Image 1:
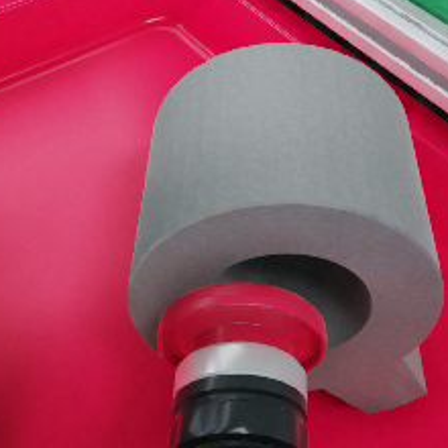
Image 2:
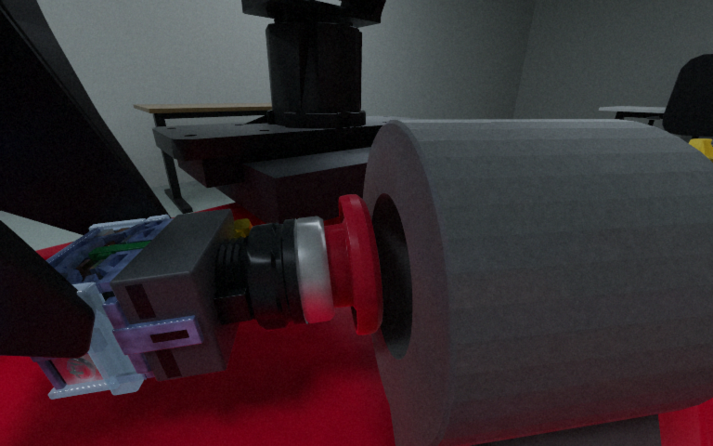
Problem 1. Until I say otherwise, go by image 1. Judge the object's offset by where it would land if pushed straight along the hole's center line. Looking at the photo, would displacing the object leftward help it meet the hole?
No
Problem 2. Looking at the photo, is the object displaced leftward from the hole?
Yes
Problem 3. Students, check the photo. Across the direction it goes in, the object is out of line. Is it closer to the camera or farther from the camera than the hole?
Farther
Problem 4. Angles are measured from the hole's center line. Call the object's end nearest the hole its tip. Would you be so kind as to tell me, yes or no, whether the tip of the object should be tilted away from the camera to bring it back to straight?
Yes
